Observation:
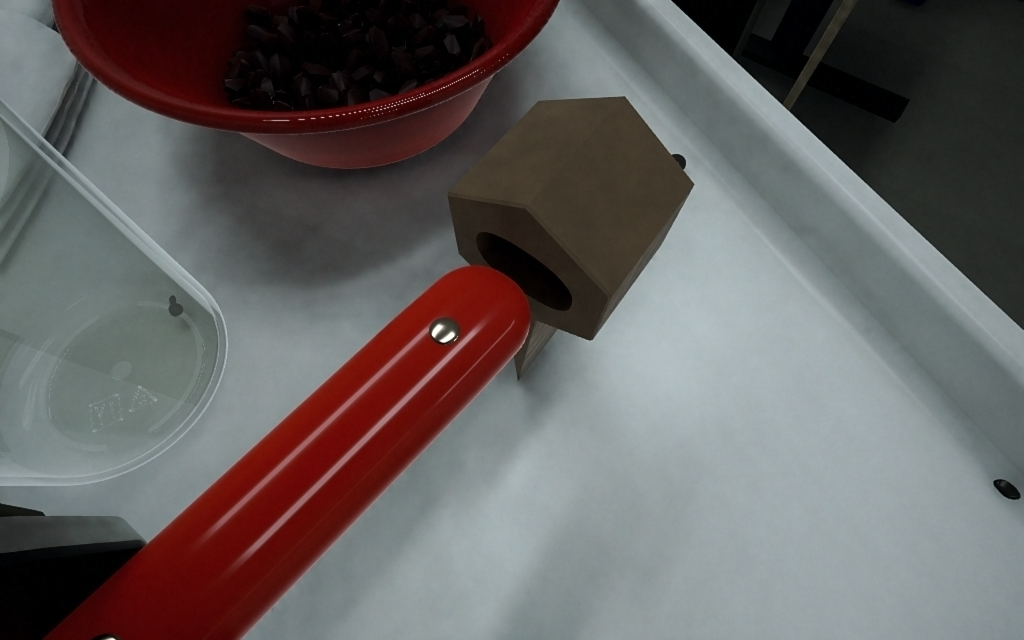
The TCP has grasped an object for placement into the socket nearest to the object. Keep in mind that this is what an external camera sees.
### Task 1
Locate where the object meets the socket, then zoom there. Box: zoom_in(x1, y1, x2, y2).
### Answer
zoom_in(140, 50, 630, 540)
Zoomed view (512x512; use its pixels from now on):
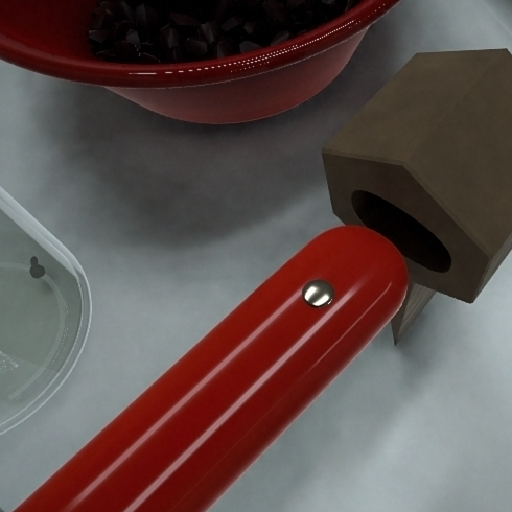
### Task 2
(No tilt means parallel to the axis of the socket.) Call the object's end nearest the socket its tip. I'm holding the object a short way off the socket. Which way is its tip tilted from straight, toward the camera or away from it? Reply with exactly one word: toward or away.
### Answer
away
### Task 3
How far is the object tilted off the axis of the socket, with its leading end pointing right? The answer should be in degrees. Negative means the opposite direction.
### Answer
5
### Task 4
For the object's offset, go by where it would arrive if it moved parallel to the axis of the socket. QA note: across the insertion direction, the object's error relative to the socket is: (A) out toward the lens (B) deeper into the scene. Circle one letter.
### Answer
A
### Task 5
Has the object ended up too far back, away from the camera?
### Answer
No
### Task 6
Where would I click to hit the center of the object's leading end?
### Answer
(386, 245)
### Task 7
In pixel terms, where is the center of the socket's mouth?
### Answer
(399, 232)
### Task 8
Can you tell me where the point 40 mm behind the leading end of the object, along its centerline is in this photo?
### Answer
(191, 433)
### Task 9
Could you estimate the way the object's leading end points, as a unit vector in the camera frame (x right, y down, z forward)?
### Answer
[0.62, -0.63, 0.46]
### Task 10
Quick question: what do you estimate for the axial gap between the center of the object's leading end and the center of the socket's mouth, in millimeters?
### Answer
4.0 mm
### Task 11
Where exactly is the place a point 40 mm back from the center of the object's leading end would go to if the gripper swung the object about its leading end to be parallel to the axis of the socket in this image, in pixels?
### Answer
(214, 449)
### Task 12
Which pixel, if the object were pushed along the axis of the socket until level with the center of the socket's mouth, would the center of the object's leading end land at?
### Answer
(400, 228)
